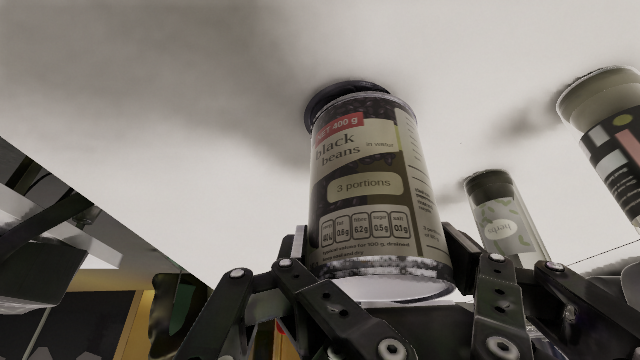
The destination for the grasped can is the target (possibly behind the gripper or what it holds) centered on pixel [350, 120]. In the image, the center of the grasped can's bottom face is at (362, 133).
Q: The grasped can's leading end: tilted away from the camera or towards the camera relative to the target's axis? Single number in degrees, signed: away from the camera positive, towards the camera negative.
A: +0.8
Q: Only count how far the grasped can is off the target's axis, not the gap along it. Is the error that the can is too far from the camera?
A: Yes
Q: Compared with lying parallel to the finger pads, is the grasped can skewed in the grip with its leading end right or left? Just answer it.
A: Right
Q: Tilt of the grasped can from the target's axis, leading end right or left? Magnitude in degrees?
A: Right, 1.0 deg
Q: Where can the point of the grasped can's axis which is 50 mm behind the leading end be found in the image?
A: (368, 193)
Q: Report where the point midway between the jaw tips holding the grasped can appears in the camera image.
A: (368, 234)
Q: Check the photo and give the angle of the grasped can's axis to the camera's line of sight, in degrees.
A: 47.2 deg
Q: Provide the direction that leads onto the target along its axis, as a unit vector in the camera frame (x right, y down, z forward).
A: [-0.01, -0.84, 0.55]
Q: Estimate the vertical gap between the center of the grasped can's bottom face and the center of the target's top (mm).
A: 9 mm
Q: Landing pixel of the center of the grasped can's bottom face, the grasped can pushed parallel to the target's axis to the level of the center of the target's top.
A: (361, 124)
